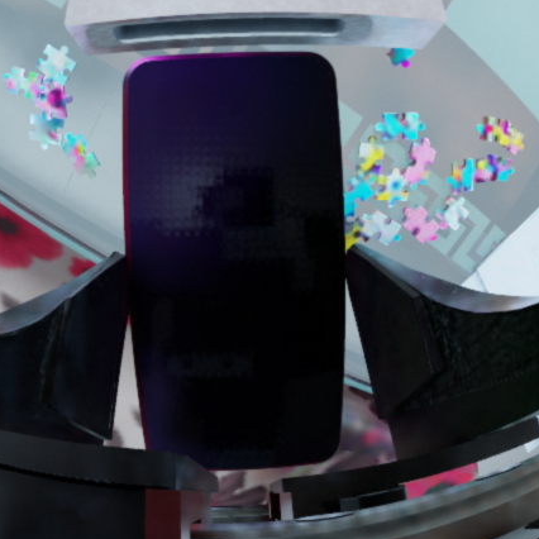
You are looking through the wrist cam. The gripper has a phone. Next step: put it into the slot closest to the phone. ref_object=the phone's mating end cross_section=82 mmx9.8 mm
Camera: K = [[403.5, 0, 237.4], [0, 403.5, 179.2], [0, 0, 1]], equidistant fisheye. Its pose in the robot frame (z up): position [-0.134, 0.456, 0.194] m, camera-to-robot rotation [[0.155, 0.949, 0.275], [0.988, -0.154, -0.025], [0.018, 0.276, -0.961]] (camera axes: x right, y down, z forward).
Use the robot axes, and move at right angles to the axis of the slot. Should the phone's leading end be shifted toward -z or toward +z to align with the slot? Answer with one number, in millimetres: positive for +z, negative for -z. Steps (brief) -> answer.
Move to the right ≈ 0.3 mm, along [0.12, 0.99, 0.00]
Move further from the camera ≈ -12.7 mm, along [0.43, -0.06, -0.90]
z: 0.3 × 0.0 + -12.7 × -0.9 = 11.4 mm
Answer: 11.4
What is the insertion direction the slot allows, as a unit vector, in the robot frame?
[-0.89, 0.11, -0.44]
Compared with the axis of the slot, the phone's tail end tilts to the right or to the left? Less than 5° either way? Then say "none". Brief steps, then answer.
Leading end at [229, 53]
50 mm back along its center line: [233, 183]
If it were straight, that would be at [233, 181]
The difference has a component of 0.4 px to the left
At about 2.78 px/mm, that's 0.4 / 2.78 = 0.1 mm
Its tail end leans asin(0.1 / 50) = 0° that way
Answer: none
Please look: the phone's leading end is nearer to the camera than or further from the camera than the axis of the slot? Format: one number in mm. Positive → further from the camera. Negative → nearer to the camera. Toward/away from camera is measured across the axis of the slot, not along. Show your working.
Leading end at [229, 53], slot at [229, 27]
Gap along the axis ≈ 4.2 mm
Pushed straight in, it lands at [228, 44]
Its miss has a component of 16.7 px further from the camera
Scale that way ≈ 1.31 px/mm
Offset = 16.7 / 1.31 = 12.7 mm
Answer: 12.7
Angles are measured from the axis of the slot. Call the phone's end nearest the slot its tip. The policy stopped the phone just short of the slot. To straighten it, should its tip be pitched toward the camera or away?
Its tip should be pitched away from the camera.
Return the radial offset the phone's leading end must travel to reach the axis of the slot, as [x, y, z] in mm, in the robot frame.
[-5.5, 1.0, 11.4]
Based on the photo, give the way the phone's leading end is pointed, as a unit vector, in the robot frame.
[-0.94, 0.12, -0.32]
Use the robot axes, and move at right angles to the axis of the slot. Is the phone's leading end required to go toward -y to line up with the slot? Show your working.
Move to the right ≈ 0.3 mm, along [0.12, 0.99, 0.00]
Move further from the camera ≈ -12.7 mm, along [0.43, -0.06, -0.90]
y: 0.3 × 0.99 + -12.7 × -0.06 = 1.1 mm
Answer: No
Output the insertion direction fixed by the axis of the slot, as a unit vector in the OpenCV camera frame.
[-0.04, -0.98, 0.17]
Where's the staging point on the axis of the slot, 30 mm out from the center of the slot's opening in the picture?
[231, 104]
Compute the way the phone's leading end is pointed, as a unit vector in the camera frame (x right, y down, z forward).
[-0.03, -1.00, 0.05]
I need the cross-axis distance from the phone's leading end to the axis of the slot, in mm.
12.7
